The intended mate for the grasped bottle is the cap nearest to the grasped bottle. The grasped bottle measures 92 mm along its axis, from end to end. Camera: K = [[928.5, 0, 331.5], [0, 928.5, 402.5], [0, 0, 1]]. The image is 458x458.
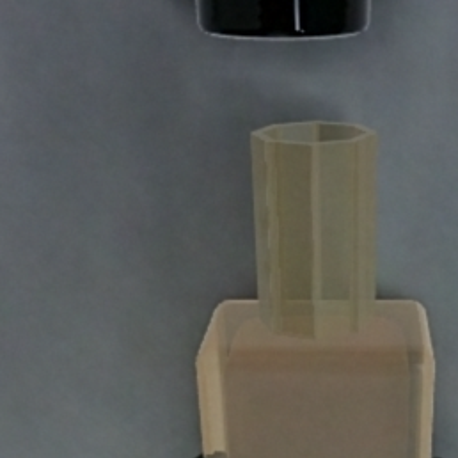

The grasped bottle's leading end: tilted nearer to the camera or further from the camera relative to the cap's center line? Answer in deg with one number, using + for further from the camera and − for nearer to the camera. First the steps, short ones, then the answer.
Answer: Leading end at x=313, y=132
30 mm back along its center line: x=317, y=341
If it were straight, that would be at x=315, y=340
The difference has a component of 0.8 px nearer to the camera
At about 2.7 px/mm, that's 0.8 / 2.7 = 0.3 mm
Its tail end leans asin(0.3 / 30) = 1° that way, so its leading end points further from the camera
Answer: 1
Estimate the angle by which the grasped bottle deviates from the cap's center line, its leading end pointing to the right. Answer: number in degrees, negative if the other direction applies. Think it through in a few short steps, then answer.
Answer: Leading end at x=313, y=132
30 mm back along its center line: x=317, y=341
If it were straight, that would be at x=315, y=340
The difference has a component of 1.9 px to the right
At about 6.8 px/mm, that's 1.9 / 6.8 = 0.3 mm
Its tail end leans asin(0.3 / 30) = 1° that way, so its leading end points to the left
Answer: -1
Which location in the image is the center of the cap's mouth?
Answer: x=284, y=31
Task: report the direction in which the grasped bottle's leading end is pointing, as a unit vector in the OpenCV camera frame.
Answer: [-0.01, -0.89, -0.45]
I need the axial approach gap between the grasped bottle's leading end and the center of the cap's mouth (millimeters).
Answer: 12.5
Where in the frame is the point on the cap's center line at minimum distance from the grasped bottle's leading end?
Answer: x=286, y=132
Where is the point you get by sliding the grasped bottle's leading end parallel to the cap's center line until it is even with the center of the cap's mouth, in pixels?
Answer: x=313, y=31
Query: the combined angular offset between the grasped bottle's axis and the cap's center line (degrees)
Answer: 1
